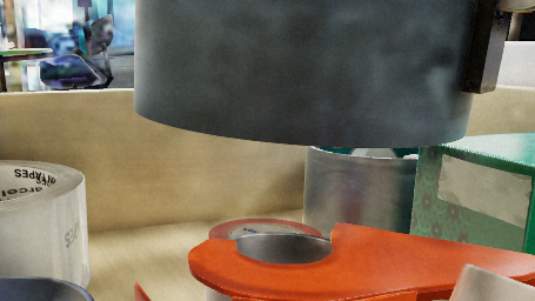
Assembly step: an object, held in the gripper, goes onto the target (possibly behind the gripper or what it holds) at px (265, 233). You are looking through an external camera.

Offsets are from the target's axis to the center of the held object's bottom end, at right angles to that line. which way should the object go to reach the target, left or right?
left
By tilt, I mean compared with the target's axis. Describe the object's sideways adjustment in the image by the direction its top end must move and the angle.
Left, 4.1°
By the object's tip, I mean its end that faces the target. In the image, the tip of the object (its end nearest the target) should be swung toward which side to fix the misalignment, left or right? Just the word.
right
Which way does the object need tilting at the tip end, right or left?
Right
